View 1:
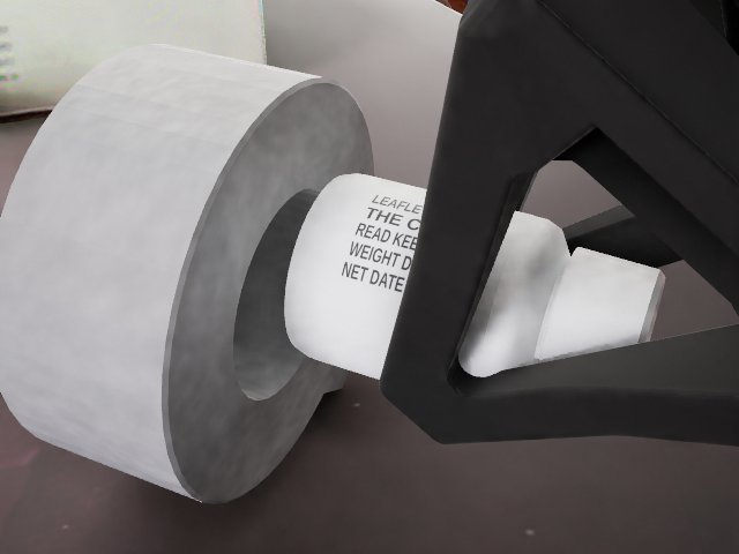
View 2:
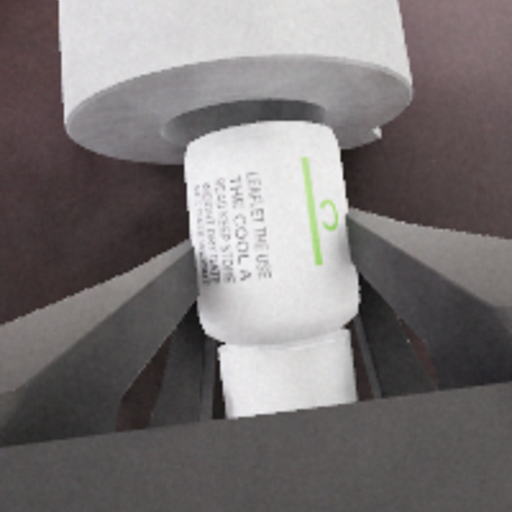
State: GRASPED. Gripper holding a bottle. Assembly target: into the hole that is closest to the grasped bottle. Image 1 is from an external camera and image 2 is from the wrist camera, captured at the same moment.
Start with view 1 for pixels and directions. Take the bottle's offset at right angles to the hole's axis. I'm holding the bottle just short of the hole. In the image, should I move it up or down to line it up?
down
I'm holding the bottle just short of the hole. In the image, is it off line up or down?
up
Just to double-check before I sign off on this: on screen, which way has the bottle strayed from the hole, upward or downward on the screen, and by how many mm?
Upward, 7.2 mm
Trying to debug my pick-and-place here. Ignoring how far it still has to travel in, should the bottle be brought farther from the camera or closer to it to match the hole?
Farther
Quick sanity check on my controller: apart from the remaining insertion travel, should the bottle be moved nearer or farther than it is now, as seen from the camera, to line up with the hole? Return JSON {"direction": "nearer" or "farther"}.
{"direction": "farther"}
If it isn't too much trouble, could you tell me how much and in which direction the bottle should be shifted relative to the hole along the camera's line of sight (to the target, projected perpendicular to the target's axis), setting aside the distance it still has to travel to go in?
1.8 mm away from the camera
